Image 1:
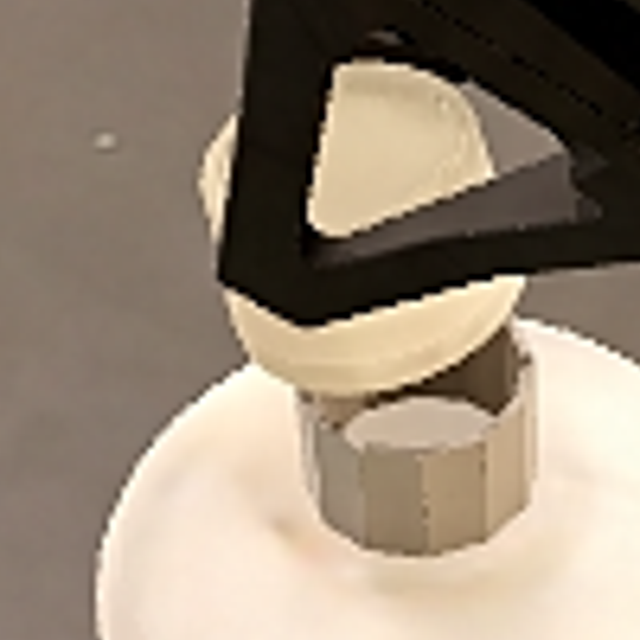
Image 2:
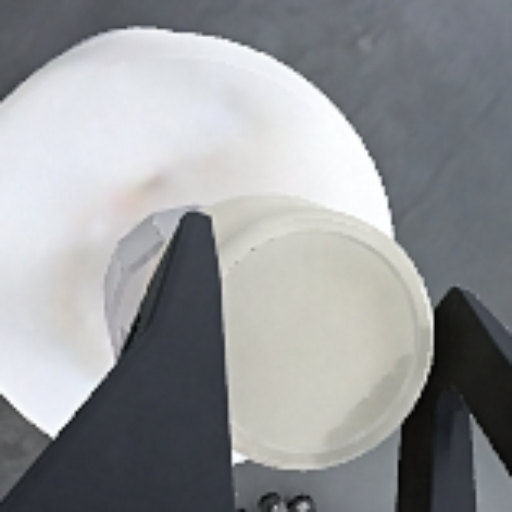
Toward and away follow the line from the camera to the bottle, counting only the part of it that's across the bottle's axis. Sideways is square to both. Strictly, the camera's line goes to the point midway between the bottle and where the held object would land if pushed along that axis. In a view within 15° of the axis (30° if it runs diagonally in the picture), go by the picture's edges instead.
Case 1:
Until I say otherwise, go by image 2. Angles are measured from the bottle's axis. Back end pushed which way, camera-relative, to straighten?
Away from the camera.
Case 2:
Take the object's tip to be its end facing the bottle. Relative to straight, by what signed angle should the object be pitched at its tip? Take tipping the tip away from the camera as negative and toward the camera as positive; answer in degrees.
+6.9°
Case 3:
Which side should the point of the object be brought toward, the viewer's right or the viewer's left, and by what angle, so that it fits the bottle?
The viewer's right, 6.9°
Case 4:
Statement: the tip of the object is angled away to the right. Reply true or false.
false
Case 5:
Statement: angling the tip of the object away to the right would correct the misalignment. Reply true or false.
true
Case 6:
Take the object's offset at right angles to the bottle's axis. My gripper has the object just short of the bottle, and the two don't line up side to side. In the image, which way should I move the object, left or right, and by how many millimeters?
Left, 9.1 mm
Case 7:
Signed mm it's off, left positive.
-9.1 mm
